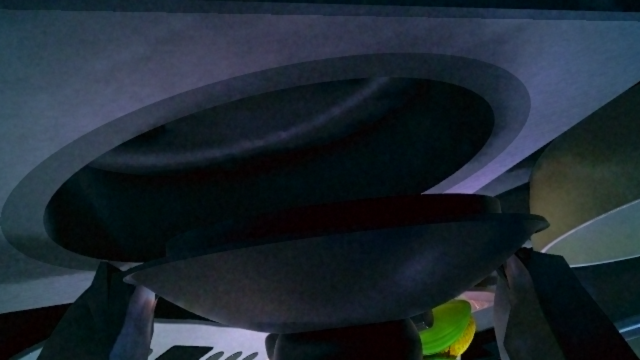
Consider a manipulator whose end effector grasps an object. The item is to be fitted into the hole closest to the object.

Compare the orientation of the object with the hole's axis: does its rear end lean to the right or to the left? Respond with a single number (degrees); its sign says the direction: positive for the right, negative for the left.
-8

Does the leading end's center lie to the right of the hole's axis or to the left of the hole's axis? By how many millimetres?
Right, 6.1 mm

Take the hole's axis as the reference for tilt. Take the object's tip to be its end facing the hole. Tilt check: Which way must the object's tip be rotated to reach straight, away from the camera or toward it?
The tip must be rotated 8° away from the camera.

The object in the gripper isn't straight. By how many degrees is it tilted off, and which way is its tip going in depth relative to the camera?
8°, tip toward the camera

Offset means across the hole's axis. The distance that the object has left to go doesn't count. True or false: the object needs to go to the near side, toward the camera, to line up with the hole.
True

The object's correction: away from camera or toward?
Toward the camera.

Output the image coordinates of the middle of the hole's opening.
(278, 189)

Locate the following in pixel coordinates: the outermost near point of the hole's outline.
(245, 97)

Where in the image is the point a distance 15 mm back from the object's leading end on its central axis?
(346, 333)

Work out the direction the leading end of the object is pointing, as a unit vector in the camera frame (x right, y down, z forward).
[-0.13, -0.98, 0.18]

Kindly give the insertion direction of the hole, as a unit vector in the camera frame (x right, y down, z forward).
[-0.25, -0.92, 0.31]

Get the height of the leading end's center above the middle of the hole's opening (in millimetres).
6.2 mm

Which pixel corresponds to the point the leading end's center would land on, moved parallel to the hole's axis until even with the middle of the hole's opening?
(321, 187)

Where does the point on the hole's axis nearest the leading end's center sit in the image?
(288, 231)
